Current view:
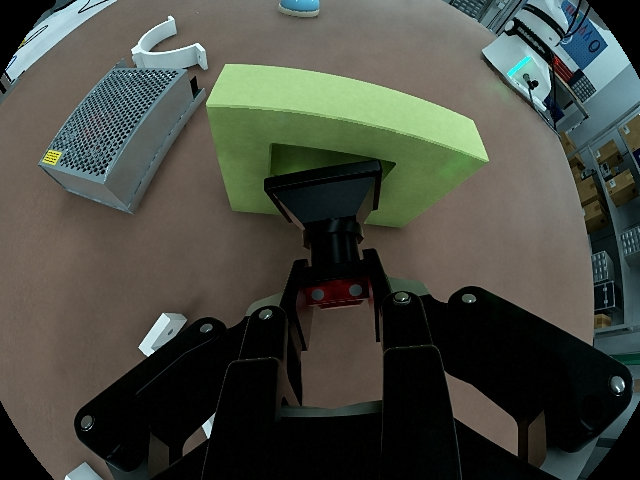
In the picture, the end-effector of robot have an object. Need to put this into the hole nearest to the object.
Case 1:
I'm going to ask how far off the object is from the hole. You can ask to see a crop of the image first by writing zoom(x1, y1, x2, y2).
zoom(240, 130, 470, 360)
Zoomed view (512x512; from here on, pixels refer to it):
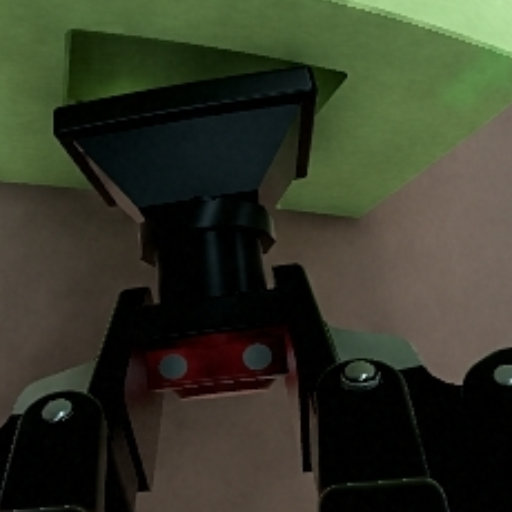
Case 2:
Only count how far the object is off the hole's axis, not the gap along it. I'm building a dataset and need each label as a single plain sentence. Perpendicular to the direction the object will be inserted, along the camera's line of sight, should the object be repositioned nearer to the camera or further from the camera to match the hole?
It should be repositioned nearer to the camera.
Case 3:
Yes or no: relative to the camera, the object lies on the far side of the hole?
Yes
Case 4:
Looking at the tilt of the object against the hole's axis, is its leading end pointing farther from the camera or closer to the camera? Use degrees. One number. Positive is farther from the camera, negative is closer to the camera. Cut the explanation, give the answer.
0.1
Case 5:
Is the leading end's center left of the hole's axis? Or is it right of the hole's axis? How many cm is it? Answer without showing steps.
Right, 0.07 cm
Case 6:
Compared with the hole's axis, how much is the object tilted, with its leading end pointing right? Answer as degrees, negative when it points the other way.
-6.8
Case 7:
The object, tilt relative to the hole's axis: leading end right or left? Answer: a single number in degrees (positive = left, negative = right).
6.8
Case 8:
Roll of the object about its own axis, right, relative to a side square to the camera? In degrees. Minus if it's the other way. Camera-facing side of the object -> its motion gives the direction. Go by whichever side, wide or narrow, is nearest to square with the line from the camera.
-4.1
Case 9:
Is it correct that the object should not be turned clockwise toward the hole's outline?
No
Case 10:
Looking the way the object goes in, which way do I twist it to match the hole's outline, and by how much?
Clockwise, 20.7°
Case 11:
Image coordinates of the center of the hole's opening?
(190, 108)
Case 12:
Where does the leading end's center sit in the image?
(192, 131)
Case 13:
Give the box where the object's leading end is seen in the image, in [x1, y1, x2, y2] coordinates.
[51, 61, 312, 184]
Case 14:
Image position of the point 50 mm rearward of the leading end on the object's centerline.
(219, 358)
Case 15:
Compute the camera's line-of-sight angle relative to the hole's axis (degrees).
57.6°
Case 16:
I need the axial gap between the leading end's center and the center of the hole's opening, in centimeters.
0.41 cm
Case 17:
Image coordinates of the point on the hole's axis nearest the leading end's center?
(189, 124)
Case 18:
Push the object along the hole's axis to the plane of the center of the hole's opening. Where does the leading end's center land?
(193, 115)
